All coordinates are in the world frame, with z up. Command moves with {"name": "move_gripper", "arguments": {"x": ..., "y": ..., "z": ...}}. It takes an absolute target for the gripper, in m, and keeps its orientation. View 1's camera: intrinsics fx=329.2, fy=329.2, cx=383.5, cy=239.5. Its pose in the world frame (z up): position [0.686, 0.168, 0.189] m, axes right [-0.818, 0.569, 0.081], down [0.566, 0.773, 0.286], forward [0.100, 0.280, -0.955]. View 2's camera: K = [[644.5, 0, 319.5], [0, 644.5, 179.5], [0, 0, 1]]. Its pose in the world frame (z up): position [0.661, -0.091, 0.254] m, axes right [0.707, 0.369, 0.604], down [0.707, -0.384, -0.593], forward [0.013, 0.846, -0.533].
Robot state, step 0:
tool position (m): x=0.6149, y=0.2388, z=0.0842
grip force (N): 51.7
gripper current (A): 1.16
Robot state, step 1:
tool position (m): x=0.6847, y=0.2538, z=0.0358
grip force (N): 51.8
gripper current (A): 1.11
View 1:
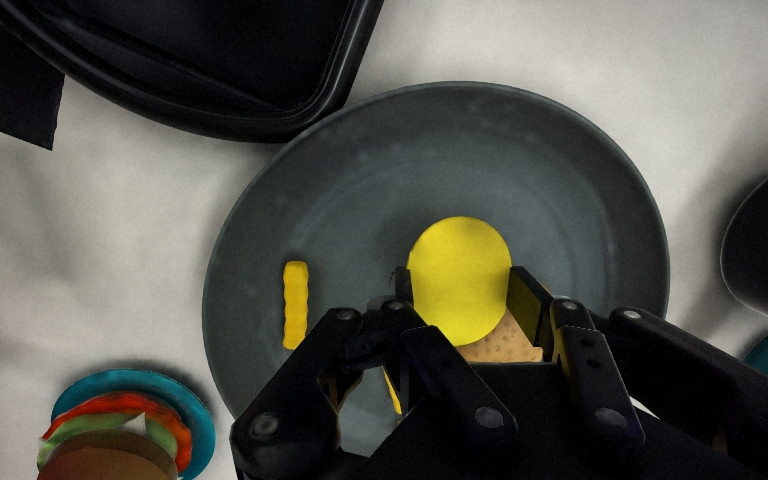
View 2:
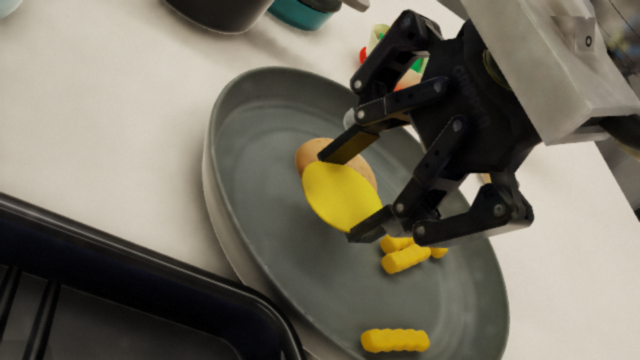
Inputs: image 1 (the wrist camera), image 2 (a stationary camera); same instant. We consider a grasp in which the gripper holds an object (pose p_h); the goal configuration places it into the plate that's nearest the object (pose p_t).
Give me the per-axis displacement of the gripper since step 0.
x=0.0698, y=0.0150, z=-0.0484
